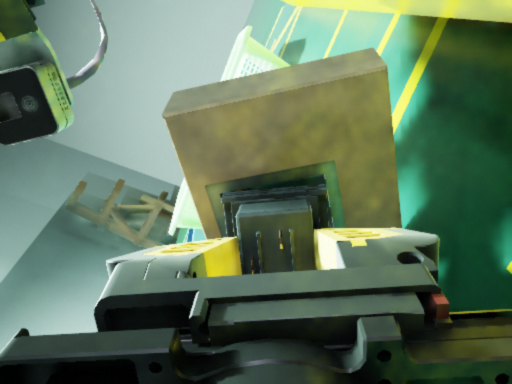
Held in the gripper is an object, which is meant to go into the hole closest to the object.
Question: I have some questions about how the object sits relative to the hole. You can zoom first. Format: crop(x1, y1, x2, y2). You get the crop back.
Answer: crop(170, 90, 430, 350)
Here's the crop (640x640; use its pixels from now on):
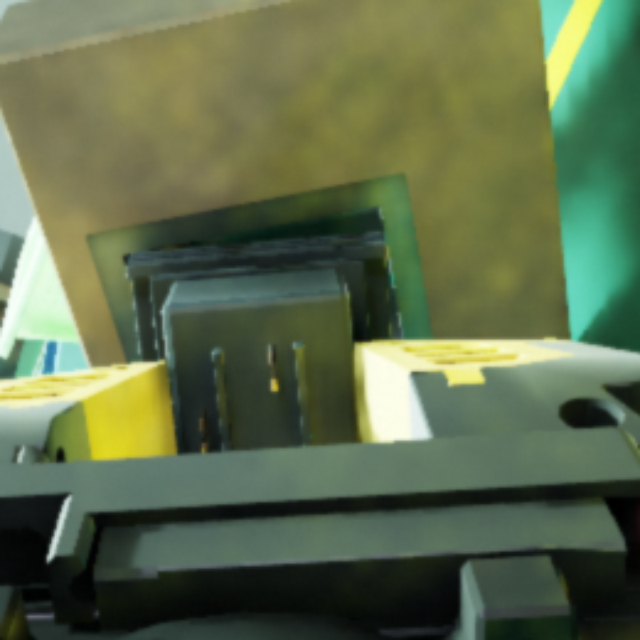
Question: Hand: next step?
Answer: Swing the object's rear end 20° farther from the camera, pivoting on its leading end. Twist it 7° counterclockwise, as seen from its rear end. Shift the object 2 mm right and 1 mm farther from the camera. Then guide it straight in.
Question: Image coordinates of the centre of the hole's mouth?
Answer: [276, 341]
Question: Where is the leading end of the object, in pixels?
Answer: [267, 368]
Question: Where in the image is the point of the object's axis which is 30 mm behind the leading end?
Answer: [265, 425]
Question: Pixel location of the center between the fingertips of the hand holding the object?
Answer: [268, 396]
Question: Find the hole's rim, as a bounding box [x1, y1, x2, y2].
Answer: [121, 205, 418, 459]
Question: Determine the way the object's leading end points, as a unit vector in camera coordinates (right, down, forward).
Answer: [0.06, -0.19, 0.98]
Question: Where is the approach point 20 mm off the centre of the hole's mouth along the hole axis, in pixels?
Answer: [279, 410]
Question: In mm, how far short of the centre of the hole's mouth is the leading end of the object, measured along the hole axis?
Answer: 9 mm
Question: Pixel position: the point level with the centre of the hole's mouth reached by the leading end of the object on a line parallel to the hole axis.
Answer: [265, 337]
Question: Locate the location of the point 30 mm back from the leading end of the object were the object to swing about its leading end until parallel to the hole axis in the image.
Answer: [271, 485]
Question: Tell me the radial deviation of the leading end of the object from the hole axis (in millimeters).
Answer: 2 mm
